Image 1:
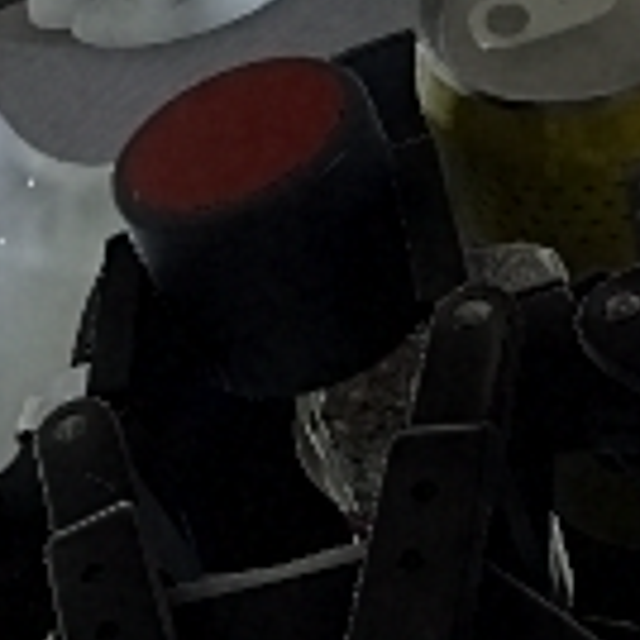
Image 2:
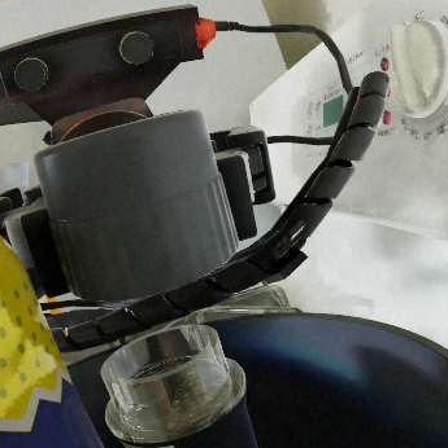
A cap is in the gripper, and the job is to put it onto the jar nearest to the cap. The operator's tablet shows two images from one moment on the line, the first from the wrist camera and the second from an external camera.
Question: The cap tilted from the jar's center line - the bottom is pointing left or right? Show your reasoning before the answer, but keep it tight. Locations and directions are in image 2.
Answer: Bottom at [151, 259]
30 mm back along its center line: [119, 142]
If it were straight, that would be at [114, 145]
The difference has a component of 5.2 px right
At about 4.2 px/mm, that's 5.2 / 4.2 = 1.2 mm
Its upper end leans asin(1.2 / 30) = 2° that way, so its bottom points left
Final answer: Left
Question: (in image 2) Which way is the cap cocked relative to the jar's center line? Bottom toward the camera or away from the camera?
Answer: Away
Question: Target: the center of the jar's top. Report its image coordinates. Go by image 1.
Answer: [384, 372]
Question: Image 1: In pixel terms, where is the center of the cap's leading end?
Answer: [310, 296]
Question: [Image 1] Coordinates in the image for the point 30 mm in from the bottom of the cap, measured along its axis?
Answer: [242, 152]
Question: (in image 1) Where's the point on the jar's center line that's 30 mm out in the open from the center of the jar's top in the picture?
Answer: [337, 266]
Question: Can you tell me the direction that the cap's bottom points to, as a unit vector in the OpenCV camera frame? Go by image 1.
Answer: [0.35, 0.71, 0.61]
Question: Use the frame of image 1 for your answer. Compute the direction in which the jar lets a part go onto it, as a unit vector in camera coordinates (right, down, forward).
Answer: [0.30, 0.60, 0.74]
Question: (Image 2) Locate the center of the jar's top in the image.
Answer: [158, 351]
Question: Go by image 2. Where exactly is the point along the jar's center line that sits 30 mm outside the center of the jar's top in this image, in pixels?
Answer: [121, 244]
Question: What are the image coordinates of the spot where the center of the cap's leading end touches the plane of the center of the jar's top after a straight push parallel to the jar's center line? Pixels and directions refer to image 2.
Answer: [180, 344]
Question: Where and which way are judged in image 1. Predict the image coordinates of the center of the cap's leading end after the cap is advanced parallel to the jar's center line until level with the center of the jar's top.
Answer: [350, 379]
